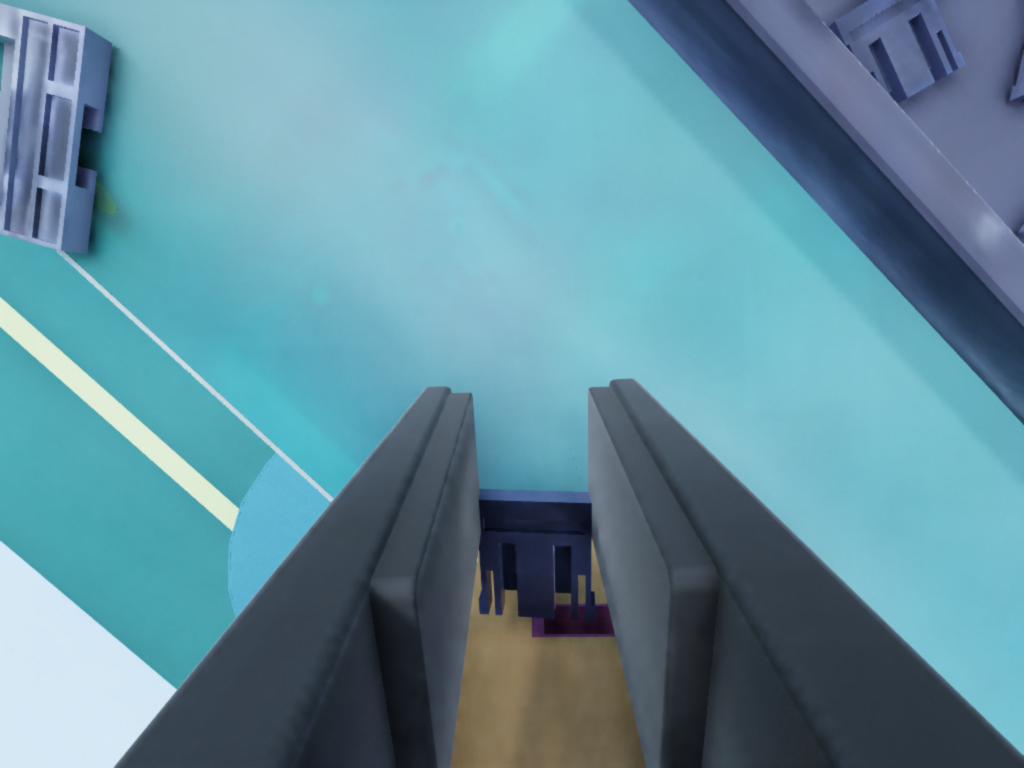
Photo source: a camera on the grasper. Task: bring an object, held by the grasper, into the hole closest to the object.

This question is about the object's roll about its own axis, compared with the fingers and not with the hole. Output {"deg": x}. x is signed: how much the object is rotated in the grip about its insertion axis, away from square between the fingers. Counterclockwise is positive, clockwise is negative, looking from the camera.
{"deg": -7}
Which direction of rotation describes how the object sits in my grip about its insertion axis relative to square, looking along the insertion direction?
Clockwise
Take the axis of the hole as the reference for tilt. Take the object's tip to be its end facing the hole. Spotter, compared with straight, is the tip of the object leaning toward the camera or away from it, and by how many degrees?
Away from the camera, 7°
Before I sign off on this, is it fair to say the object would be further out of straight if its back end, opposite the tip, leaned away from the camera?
No
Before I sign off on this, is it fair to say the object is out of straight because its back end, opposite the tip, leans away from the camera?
No
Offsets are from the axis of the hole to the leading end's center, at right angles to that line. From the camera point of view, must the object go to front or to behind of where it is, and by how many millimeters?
To behind, 4.4 mm
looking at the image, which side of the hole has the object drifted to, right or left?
left
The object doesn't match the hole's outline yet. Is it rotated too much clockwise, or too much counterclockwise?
It's rotated too much clockwise.
